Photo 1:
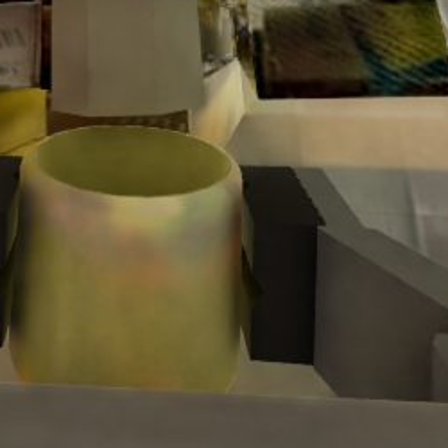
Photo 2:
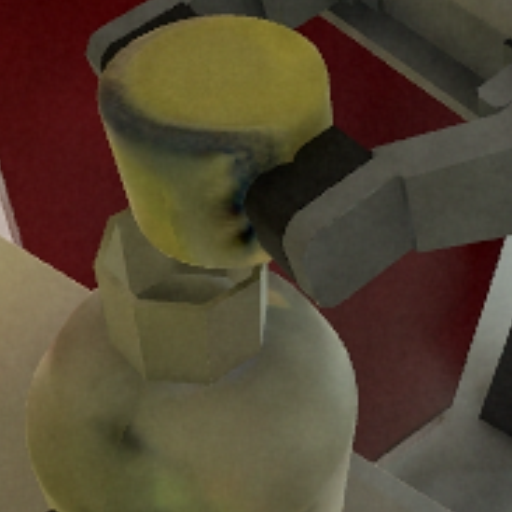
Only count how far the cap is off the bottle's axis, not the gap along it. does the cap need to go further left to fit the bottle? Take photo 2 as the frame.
yes
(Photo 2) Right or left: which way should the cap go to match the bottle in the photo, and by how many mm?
Left, 9.3 mm
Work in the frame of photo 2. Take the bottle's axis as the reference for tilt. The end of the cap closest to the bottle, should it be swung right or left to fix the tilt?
It should be swung left.
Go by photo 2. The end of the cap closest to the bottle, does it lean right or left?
It leans right.
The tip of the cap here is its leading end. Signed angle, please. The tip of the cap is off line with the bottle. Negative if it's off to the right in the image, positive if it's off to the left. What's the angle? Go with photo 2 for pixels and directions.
-7°
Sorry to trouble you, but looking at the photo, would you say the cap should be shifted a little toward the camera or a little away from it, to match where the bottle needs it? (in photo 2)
toward
